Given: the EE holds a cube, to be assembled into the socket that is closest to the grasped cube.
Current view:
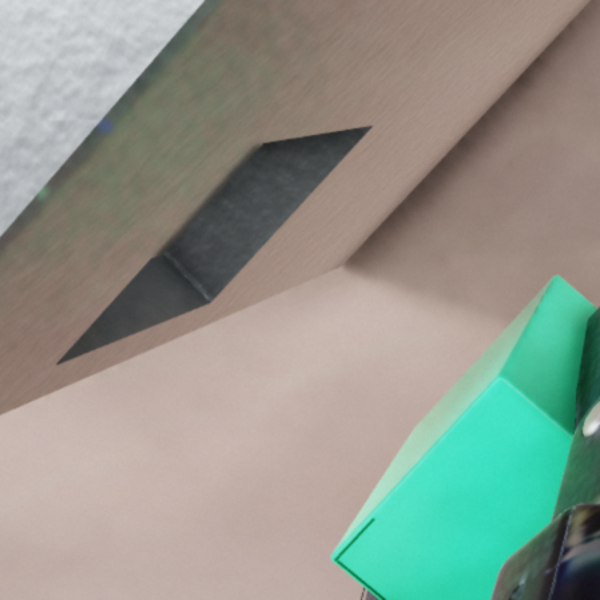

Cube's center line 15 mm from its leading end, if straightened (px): [528, 484]
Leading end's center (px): [450, 405]
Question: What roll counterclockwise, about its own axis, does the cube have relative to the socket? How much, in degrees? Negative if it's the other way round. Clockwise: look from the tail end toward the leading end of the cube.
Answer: 6
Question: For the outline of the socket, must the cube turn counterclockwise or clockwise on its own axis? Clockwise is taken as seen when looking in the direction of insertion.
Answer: Clockwise
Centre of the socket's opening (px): [229, 234]
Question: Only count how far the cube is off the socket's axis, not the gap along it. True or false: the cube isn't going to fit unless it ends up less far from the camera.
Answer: True
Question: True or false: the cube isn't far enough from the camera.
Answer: False
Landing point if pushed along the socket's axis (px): [261, 212]
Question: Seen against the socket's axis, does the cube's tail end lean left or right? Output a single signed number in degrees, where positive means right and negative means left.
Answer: 5
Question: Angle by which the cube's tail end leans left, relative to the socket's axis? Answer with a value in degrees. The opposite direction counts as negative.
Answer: -5
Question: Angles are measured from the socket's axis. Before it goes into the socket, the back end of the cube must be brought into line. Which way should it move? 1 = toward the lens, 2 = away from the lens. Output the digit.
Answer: 1
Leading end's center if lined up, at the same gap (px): [422, 432]
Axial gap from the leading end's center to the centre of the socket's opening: 37 mm
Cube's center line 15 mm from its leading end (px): [534, 475]
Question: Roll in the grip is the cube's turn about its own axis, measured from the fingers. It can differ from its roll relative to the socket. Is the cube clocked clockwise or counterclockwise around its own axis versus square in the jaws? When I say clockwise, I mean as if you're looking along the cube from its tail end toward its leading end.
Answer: Counterclockwise
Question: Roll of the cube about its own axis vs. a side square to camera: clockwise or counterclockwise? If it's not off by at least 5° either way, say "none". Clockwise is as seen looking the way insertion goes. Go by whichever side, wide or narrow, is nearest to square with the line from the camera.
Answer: Counterclockwise
